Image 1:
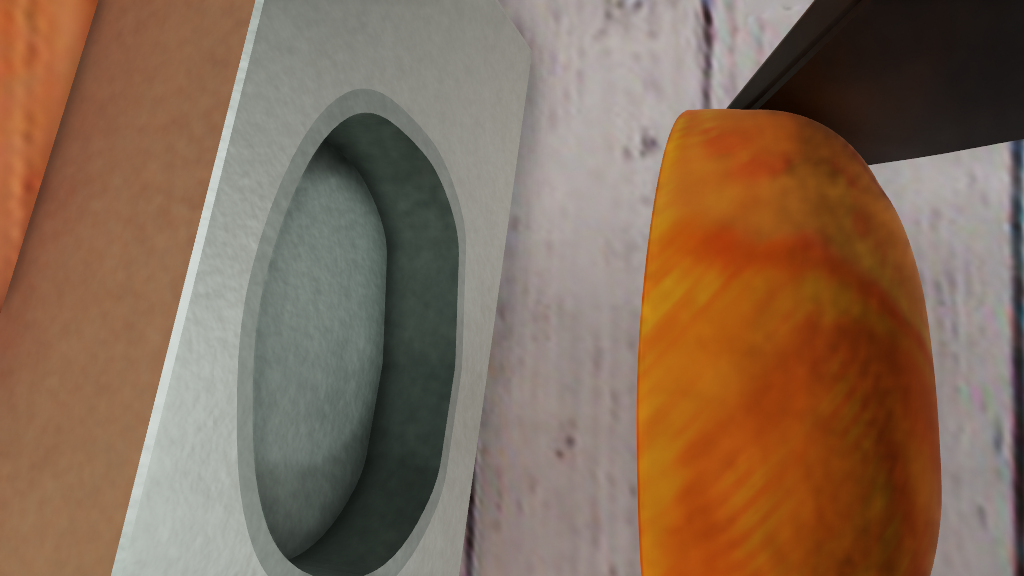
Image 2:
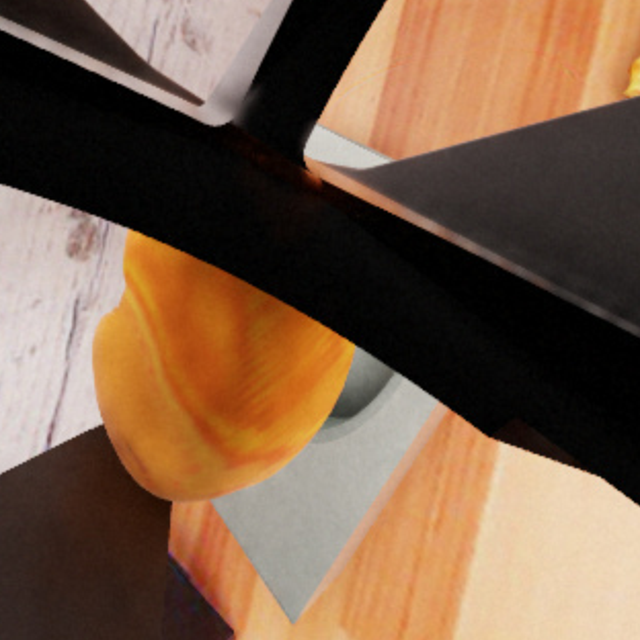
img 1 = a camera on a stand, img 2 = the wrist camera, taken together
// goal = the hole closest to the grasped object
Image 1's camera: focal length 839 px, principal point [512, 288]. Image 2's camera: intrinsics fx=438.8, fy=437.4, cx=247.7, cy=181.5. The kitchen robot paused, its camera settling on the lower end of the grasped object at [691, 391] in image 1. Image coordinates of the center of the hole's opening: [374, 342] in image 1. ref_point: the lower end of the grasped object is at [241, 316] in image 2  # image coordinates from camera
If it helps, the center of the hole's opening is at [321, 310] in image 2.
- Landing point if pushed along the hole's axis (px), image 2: [350, 307]
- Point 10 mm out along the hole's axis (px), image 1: [432, 344]

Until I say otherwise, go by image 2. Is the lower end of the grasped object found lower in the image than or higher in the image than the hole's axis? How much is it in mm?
Higher, 0.1 mm
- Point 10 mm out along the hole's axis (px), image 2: [304, 312]

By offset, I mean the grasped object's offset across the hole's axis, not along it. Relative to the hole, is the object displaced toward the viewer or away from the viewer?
Toward the viewer

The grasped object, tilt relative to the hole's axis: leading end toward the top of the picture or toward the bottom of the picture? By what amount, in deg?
Up, 1.6 degrees
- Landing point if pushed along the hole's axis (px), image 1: [340, 373]
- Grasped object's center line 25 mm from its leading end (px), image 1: [932, 397]

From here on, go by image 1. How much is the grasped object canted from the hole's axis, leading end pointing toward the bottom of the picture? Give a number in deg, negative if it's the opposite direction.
1.5
